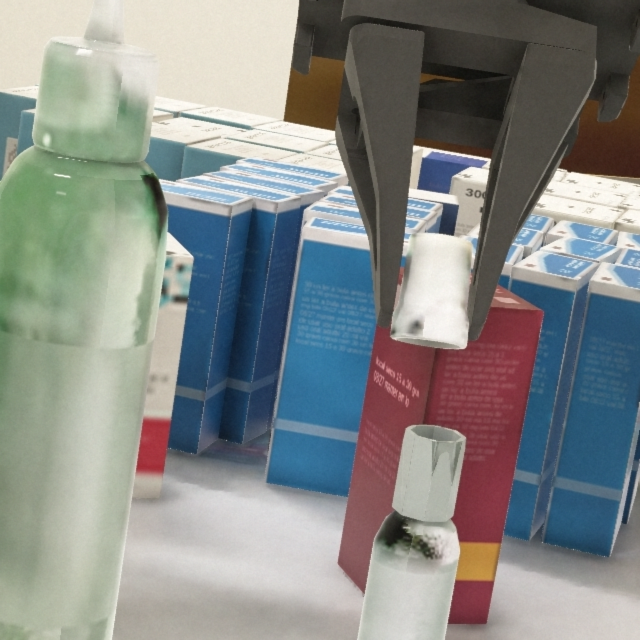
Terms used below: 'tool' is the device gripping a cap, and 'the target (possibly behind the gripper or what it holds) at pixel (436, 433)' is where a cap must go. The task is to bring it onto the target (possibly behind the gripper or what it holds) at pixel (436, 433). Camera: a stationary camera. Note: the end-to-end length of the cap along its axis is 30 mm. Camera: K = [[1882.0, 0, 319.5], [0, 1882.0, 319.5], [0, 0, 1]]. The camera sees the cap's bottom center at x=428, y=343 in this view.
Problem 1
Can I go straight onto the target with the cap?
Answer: Not yet. Tilt the cap's top 2° to the right and 18° toward the viewer, pivoting on its bottom. Shift the cap 6.5 mm to the right. Then slide it straight on.
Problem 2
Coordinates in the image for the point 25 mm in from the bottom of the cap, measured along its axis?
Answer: x=439, y=255
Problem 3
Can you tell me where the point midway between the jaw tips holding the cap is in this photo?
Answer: x=429, y=327
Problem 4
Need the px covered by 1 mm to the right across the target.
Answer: 3.6
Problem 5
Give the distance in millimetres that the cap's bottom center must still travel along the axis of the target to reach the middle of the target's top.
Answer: 25.3 mm
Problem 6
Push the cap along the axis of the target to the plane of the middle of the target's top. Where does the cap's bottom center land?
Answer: x=413, y=429
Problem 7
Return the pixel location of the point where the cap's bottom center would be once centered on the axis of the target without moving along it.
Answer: x=451, y=347
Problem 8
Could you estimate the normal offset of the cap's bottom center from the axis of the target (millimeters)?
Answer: 6.5 mm
